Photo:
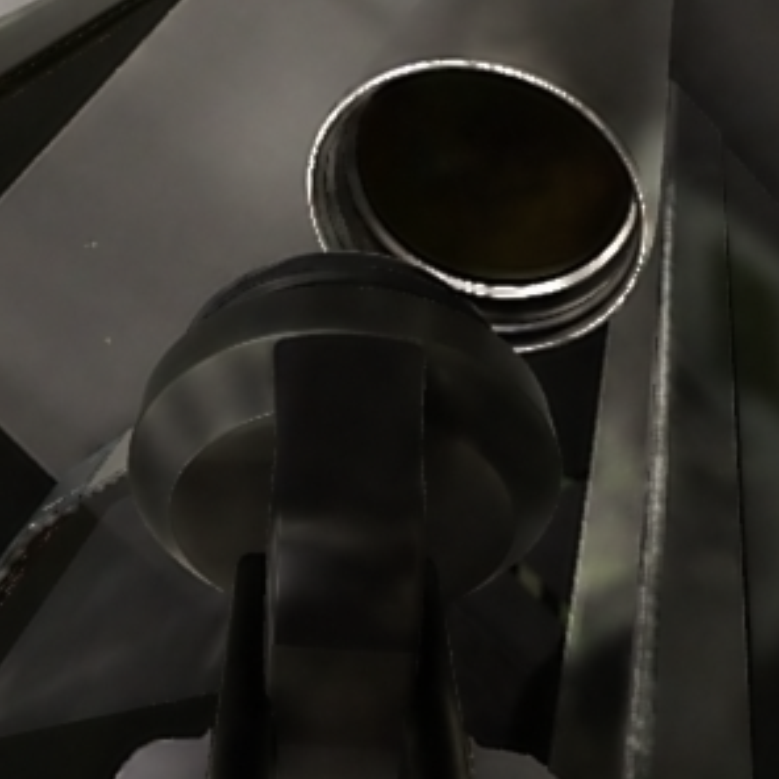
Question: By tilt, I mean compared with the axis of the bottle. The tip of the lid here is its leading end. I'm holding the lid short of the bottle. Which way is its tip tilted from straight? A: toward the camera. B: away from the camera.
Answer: B
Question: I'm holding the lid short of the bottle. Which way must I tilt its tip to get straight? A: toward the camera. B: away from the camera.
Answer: A
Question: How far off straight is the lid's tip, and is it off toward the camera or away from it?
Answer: 5.7°, away from the camera
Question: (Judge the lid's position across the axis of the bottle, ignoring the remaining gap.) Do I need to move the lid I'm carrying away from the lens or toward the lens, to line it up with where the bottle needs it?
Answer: I need to move it toward the lens.
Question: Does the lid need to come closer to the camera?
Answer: Yes.
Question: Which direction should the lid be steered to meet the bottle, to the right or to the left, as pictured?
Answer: It should be steered to the right.
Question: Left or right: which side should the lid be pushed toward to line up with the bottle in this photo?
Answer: right
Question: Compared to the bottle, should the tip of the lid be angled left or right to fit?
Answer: Right.
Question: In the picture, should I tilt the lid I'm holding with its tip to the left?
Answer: No
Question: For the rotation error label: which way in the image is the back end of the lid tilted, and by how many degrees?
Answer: Right, 18.6°
